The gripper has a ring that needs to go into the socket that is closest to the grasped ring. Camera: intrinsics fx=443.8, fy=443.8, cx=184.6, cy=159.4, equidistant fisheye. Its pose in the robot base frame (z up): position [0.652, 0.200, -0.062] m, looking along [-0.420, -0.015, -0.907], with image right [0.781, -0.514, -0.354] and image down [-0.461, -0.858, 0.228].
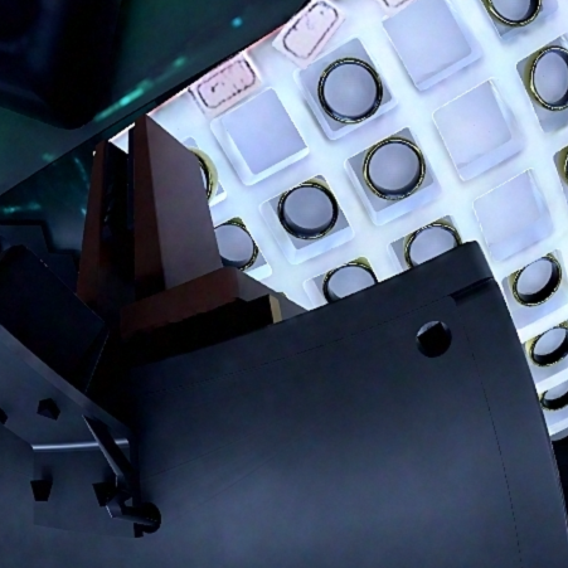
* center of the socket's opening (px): (181, 181)
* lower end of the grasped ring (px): (187, 178)
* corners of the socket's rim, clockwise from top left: (137, 167), (190, 134), (227, 196), (172, 225)
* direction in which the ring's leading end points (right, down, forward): [0.38, -0.15, 0.91]
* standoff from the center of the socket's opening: 14 mm
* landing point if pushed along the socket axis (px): (200, 168)
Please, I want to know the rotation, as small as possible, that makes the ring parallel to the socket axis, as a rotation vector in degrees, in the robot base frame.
[5, -1, 0]
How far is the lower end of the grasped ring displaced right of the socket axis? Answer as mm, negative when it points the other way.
+8
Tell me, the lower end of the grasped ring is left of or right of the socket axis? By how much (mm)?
right, 8 mm
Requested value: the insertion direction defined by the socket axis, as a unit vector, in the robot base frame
[0.00, 0.00, -1.00]
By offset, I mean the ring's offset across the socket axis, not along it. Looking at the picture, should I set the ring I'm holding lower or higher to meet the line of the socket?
lower
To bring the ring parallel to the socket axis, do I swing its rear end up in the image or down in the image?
down
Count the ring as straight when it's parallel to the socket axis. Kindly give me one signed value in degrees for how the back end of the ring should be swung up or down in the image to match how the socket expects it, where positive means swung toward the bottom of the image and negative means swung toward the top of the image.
+4.5°
